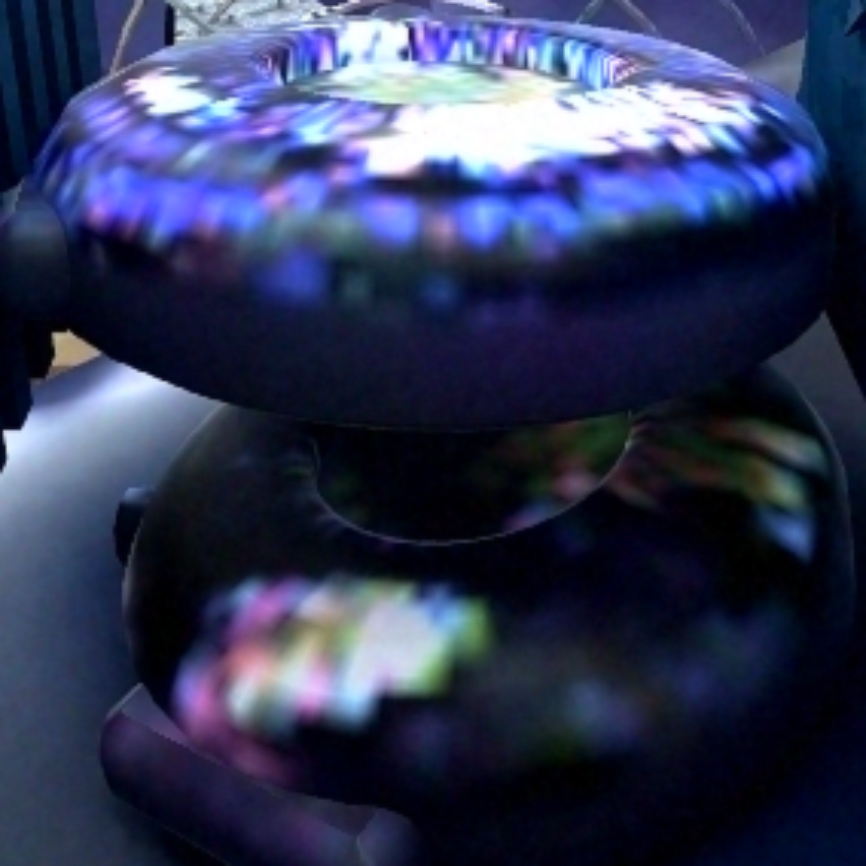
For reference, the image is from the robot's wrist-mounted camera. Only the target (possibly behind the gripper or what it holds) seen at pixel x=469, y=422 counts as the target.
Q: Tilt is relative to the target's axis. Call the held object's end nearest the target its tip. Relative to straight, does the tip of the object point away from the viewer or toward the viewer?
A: toward
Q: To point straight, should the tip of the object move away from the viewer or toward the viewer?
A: away
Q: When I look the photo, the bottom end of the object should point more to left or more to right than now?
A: right
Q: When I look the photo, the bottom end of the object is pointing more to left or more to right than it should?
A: left
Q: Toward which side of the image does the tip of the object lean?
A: Left
